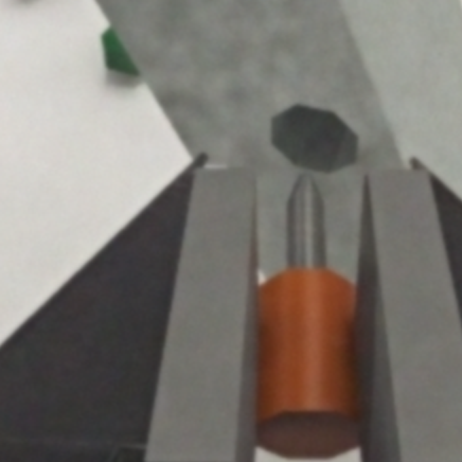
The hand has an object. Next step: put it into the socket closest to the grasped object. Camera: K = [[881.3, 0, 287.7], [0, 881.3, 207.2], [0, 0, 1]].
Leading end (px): (305, 176)
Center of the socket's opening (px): (313, 140)
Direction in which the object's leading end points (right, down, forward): [0.00, -0.77, 0.64]
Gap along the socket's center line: 13.2 mm
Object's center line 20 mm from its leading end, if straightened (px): (258, 296)
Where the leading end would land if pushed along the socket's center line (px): (330, 110)
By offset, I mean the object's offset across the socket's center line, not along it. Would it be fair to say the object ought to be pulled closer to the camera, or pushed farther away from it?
pushed
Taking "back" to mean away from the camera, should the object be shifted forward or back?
back
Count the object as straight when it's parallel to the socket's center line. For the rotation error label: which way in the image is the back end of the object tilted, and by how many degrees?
Right, 16°
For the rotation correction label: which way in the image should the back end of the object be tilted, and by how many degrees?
Left, 16°
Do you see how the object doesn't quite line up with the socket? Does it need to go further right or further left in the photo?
It needs to go further left.
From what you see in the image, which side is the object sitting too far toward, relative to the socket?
The right
